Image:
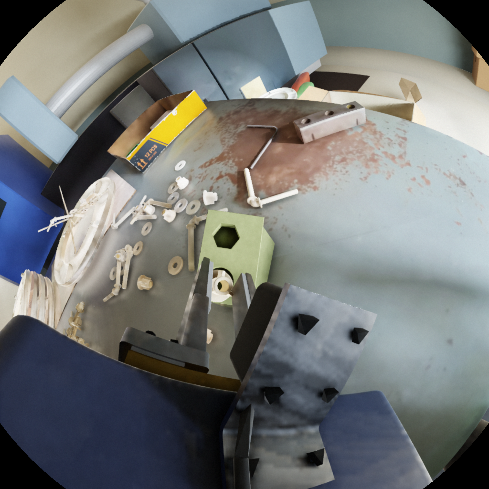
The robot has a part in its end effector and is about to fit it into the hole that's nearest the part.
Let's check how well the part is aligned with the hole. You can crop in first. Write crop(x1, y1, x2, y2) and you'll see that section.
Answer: crop(190, 240, 290, 340)
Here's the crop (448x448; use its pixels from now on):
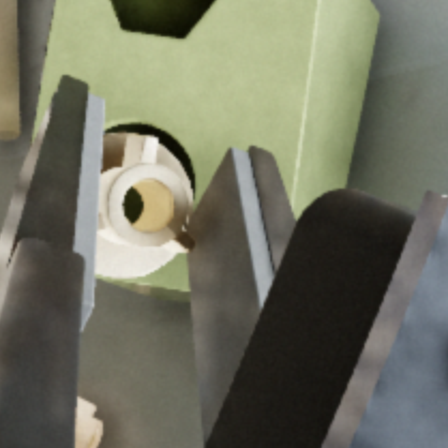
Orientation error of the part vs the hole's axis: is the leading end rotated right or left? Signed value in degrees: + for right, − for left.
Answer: -18.0
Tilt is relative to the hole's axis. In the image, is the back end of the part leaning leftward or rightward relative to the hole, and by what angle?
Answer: Rightward, 18.0°
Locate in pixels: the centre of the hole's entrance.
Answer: x=128, y=184
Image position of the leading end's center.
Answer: x=120, y=205
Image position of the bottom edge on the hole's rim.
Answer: x=128, y=251
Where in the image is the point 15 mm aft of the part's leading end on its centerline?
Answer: x=142, y=205
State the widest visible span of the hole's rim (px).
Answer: 133 px
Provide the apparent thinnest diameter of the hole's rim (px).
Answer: 131 px
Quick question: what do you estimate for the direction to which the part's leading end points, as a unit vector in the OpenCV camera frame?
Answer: [-0.34, 0.19, 0.92]
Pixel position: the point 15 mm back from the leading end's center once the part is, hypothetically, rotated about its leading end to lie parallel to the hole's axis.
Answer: x=111, y=207
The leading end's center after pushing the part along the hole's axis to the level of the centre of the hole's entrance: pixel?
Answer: x=131, y=203
